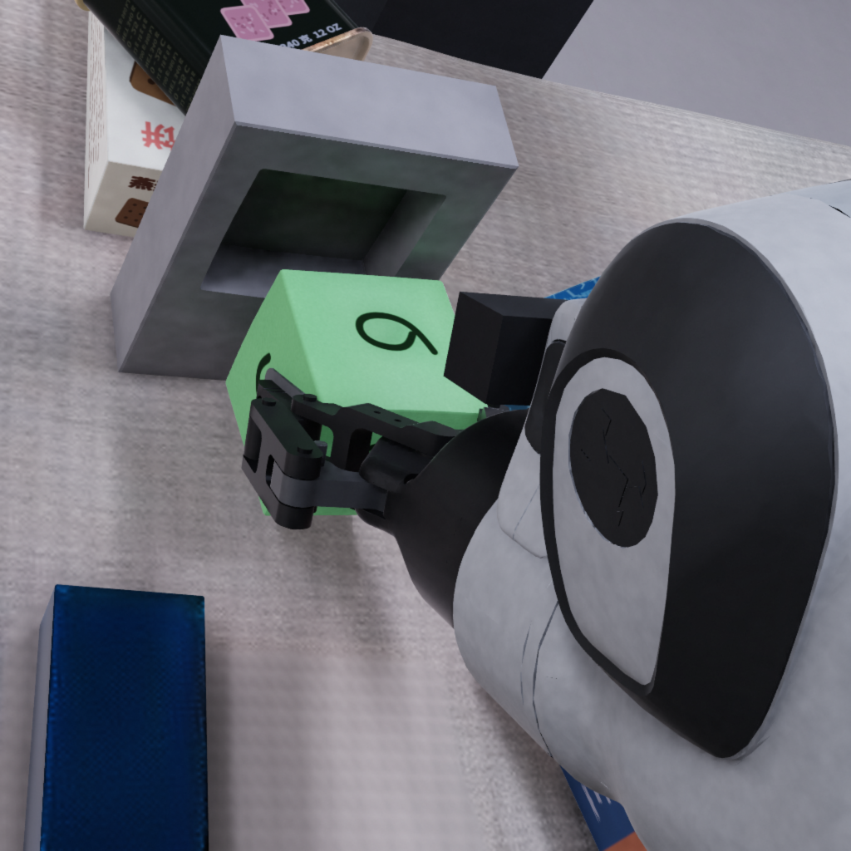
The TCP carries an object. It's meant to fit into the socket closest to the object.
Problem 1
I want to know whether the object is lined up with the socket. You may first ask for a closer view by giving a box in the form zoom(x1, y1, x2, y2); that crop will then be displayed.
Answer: zoom(70, 30, 550, 510)
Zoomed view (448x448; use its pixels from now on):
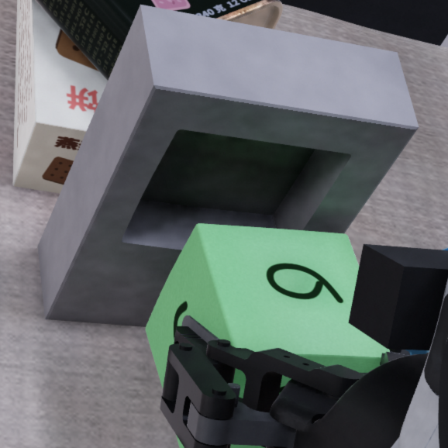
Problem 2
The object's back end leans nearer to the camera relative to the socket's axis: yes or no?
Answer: yes
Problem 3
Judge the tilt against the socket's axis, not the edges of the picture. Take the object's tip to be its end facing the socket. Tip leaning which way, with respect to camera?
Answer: Away from the camera.
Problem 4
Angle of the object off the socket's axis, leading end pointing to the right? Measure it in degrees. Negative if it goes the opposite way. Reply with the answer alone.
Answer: -5
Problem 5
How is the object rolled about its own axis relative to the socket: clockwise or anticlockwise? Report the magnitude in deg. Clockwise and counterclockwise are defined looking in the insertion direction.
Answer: clockwise, 1°
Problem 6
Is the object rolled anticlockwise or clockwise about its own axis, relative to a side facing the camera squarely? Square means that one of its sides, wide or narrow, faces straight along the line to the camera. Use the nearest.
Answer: clockwise
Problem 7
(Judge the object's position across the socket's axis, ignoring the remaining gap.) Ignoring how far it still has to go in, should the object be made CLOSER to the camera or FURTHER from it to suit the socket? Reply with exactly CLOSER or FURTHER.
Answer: CLOSER
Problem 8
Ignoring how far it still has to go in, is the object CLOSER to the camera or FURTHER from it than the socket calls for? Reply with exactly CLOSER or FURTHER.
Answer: FURTHER
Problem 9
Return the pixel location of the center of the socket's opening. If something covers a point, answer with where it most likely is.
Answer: (233, 199)
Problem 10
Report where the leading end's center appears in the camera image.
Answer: (243, 280)
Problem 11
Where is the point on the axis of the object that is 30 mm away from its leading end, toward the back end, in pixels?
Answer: (260, 334)
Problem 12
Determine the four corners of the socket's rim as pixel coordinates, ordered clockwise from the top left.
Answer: (175, 128), (352, 154), (282, 260), (118, 243)
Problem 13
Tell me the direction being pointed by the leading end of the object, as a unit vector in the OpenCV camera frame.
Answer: [-0.27, -0.79, 0.55]
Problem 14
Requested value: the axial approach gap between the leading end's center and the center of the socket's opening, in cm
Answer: 1.39 cm
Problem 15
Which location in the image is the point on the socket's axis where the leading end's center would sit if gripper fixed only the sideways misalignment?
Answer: (238, 226)
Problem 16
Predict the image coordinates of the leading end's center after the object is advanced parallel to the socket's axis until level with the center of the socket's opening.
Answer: (238, 254)
